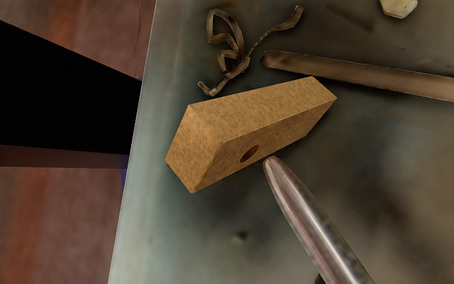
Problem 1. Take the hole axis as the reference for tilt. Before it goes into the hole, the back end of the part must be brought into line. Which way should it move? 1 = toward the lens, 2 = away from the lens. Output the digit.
2

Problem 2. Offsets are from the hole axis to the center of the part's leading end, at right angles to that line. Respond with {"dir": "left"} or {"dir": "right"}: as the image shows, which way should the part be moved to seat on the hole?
{"dir": "left"}

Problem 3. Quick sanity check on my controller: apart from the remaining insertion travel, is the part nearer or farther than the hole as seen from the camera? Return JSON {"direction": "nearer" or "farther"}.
{"direction": "nearer"}

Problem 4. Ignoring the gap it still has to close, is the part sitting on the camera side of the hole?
Yes

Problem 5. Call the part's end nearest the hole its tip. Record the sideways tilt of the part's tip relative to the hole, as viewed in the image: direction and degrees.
Right, 9.6°
